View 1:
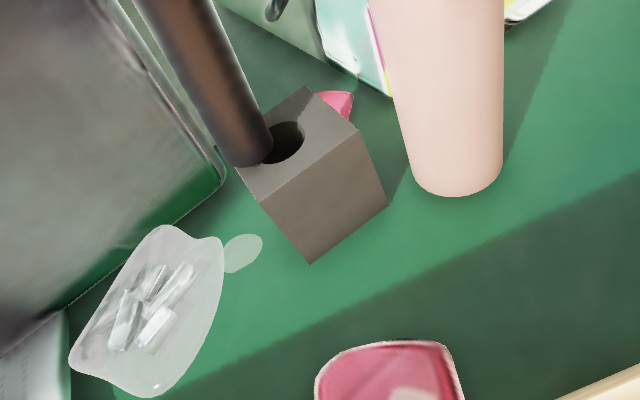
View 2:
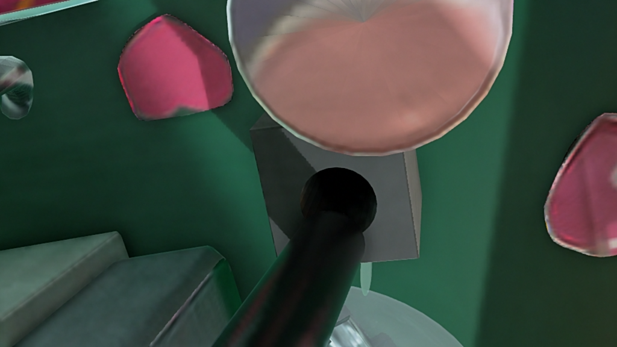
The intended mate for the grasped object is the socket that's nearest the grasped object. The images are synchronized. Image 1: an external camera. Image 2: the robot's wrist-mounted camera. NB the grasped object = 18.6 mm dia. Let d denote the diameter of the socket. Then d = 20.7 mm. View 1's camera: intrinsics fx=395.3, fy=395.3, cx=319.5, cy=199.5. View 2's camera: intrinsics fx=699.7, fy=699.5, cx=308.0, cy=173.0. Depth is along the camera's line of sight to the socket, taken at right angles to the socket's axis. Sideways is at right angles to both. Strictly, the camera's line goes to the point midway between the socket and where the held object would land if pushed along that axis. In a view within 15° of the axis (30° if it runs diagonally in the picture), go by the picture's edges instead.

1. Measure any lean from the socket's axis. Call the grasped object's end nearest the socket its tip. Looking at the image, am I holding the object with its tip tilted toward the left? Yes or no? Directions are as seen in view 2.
No
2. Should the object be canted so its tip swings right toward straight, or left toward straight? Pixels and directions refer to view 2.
Left
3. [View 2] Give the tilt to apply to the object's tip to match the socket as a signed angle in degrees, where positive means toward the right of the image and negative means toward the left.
-4°
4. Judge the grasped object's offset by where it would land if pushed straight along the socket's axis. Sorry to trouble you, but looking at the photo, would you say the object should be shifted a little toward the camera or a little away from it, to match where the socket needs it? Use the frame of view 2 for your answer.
toward
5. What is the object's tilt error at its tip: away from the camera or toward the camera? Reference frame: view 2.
The tip is off by 6° away from the camera.
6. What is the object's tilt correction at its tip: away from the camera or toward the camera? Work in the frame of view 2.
The tip needs 6° toward the camera.
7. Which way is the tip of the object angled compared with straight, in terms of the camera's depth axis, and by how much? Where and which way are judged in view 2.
Away from the camera, 6°
